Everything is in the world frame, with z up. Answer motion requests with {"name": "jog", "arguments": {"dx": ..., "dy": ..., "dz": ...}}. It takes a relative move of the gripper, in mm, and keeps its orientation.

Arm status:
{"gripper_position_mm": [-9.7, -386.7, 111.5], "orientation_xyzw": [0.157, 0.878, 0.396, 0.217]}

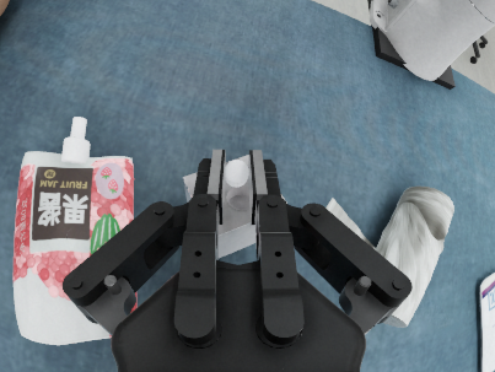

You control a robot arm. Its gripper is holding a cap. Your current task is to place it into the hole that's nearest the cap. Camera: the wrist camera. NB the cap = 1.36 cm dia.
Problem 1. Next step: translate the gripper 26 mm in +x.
{"name": "jog", "arguments": {"dx": 26.0, "dy": 0.0, "dz": 0.0}}
